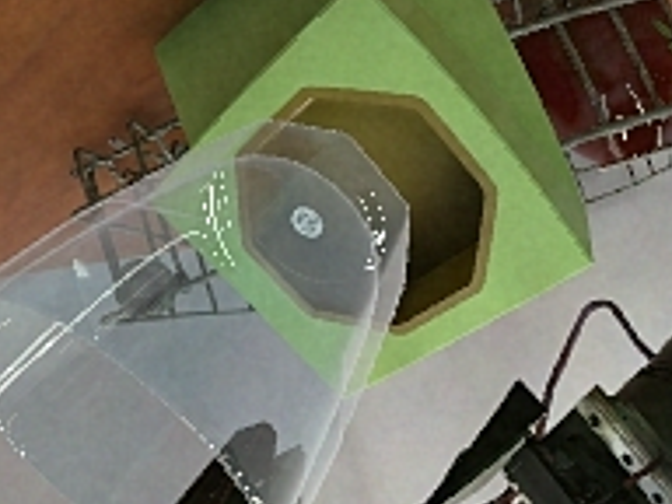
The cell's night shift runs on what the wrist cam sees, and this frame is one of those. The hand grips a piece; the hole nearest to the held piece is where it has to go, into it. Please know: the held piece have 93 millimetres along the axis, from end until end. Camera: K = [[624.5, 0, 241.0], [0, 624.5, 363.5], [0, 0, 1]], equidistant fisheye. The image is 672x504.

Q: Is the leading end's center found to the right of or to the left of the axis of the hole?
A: left
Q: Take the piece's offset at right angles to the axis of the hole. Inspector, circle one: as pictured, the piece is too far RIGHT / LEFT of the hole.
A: Left
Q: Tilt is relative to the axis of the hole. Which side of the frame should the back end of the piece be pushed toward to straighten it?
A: Right
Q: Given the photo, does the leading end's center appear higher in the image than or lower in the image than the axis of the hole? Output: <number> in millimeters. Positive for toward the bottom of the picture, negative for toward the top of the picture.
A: -2.7
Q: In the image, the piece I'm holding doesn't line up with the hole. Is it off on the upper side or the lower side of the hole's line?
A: upper
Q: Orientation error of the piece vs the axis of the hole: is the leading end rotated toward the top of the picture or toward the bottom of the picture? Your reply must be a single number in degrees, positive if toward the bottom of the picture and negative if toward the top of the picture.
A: -7
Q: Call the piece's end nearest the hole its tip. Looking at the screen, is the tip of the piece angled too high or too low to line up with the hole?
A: Too high
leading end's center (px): (310, 219)
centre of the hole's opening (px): (359, 218)
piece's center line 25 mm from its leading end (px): (266, 267)
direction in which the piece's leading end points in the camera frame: [0.52, -0.65, 0.56]
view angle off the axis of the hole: 29°
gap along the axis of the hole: 11.7 mm
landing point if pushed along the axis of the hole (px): (322, 202)
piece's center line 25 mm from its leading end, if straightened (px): (278, 260)
